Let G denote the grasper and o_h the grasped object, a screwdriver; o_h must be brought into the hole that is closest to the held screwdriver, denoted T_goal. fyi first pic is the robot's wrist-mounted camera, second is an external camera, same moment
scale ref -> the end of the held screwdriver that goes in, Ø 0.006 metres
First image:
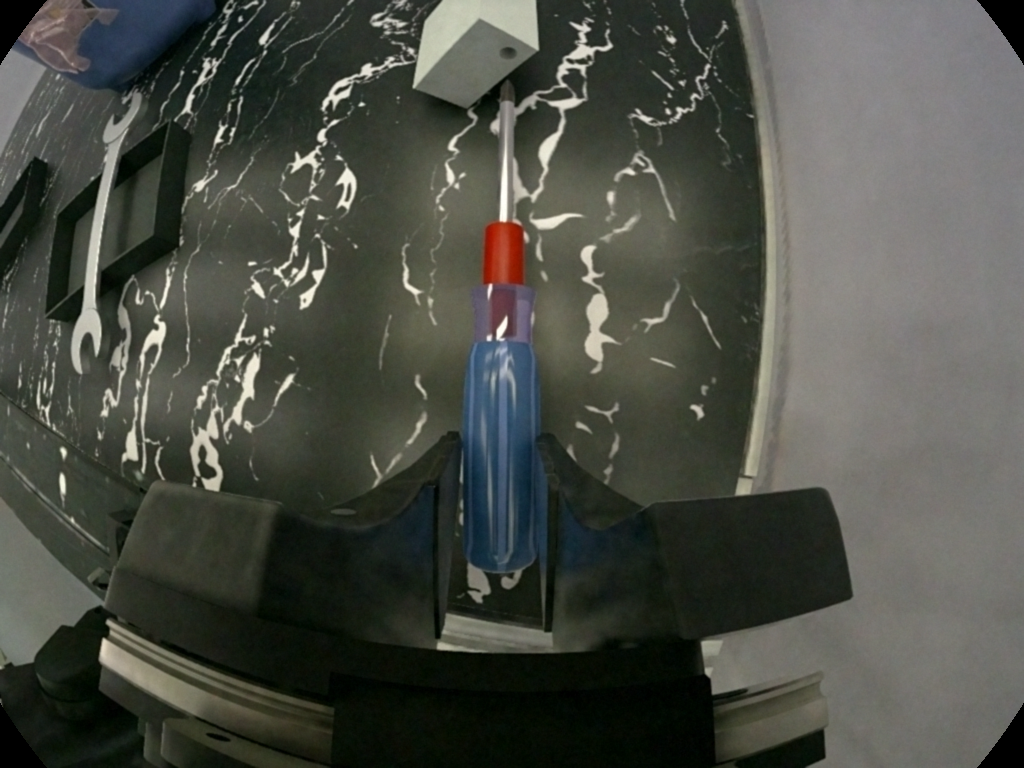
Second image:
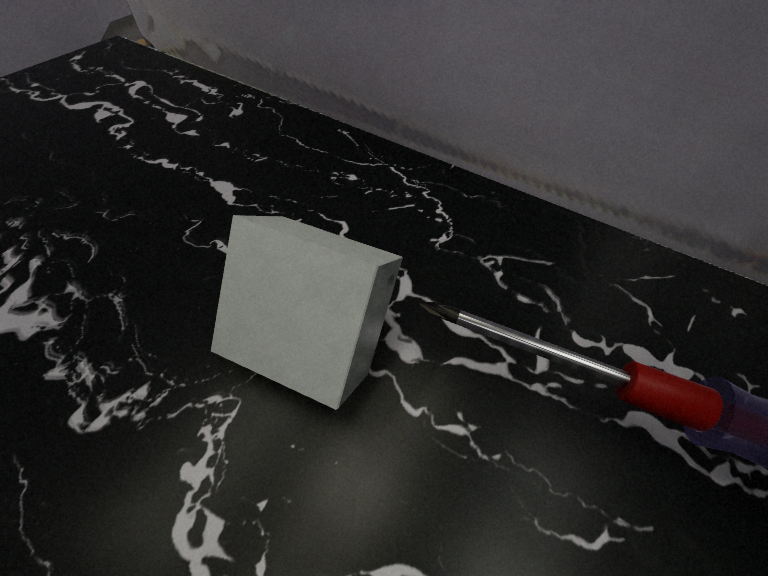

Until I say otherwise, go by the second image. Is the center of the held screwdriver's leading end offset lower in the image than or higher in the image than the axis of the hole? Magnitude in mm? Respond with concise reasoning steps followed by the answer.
Leading end at (420, 303), hole at (389, 283)
Gap along the axis ≈ 13.9 mm
Pushed straight in, it lands at (389, 291)
Its miss has a component of 7.9 px down in the image
Scale that way ≈ 2.44 px/mm
Offset = 7.9 / 2.44 = 3.2 mm
Answer: 3.2 mm lower
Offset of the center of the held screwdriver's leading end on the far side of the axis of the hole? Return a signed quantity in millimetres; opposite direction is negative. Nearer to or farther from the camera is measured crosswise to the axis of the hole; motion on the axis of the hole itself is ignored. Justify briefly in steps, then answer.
The second image: leading end at (420, 303), hole at (389, 283)
The first image: leading end at (507, 80), hole at (508, 53)
Let g be the gap along the axis, d the offset away from the second image's camera, and s the offset downward in the second image
s ≈ 3.2 mm
In the second image it looks 14.4 mm out along the axis: 0.97 g + 0.23 d = 14.4
In the first image it looks -0.1 mm across the axis (right is positive): 0.59 d - 0.8 s = -0.1
Solving: g = 13.9 mm, d = 4.2 mm
Answer: 4.2
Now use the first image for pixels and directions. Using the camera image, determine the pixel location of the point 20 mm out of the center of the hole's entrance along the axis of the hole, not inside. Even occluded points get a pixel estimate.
(507, 81)
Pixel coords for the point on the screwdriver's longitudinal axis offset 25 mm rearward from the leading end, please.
(506, 120)
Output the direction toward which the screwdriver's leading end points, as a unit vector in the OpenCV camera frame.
[0.01, -1.00, 0.05]
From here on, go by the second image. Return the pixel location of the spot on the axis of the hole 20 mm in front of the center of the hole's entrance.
(436, 300)
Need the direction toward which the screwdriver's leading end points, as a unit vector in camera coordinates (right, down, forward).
[-0.91, -0.34, 0.25]
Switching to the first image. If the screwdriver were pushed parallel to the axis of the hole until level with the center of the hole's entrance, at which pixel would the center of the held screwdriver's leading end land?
(507, 61)
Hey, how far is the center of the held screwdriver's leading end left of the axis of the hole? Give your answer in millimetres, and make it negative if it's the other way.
0.1
